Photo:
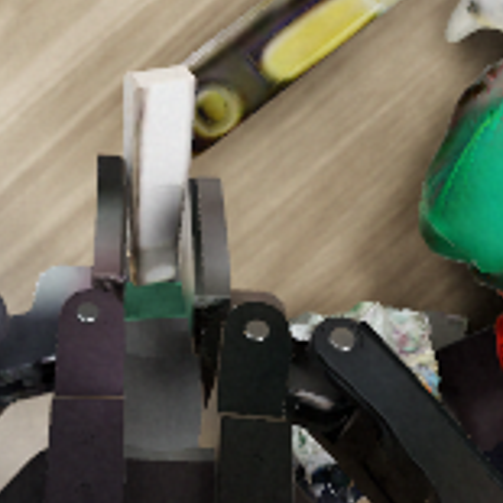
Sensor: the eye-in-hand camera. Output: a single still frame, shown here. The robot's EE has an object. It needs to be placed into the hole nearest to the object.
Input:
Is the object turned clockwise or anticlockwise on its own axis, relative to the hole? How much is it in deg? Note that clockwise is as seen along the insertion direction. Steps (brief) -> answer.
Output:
Across its leading end, its midline runs from (131, 282) to (173, 272)
Matched to the hole, that would run from (130, 277) to (174, 277)
So it's rolled about 18° anticlockwise
=> 18 deg anticlockwise
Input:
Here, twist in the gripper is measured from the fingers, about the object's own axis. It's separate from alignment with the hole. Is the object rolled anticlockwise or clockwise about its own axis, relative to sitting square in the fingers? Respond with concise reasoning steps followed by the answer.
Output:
Across its leading end, its midline runs from (131, 282) to (173, 272)
Square in the fingers, that would run from (130, 276) to (174, 278)
So it's rolled about 21° anticlockwise
=> Anticlockwise
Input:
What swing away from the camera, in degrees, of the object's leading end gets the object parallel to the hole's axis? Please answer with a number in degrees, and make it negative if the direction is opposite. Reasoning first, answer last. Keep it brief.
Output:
If it were straight, the object would be seen about 47° from end-on
It's seen about 47° from end-on
Its rear end leans 47 - 47 = 0°
=> 0
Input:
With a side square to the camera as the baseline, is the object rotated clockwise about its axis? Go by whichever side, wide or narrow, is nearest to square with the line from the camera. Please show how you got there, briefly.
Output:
Across its leading end, its midline runs from (131, 282) to (173, 272)
Square to the camera, that would run from (130, 276) to (174, 278)
So it's rolled about 22° anticlockwise
=> No
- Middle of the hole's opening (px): (158, 300)
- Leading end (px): (152, 277)
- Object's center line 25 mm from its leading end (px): (156, 200)
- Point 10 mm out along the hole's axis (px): (158, 272)
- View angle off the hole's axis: 46 deg
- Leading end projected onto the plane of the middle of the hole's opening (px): (152, 300)
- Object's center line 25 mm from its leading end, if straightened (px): (151, 199)
